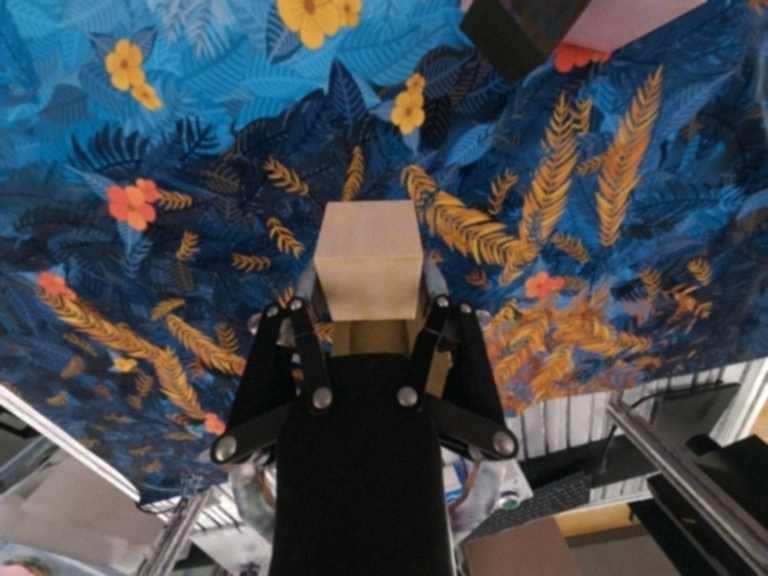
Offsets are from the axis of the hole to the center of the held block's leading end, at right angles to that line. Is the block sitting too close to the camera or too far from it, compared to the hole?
Too far

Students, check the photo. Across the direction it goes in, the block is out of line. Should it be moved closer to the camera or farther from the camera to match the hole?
Closer

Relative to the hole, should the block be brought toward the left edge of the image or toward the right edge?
It should be brought toward the right edge.

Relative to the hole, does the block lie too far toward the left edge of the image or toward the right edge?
It lies too far toward the left edge.

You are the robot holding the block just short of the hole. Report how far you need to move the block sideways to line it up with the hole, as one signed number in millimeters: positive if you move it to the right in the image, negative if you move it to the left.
+2 mm
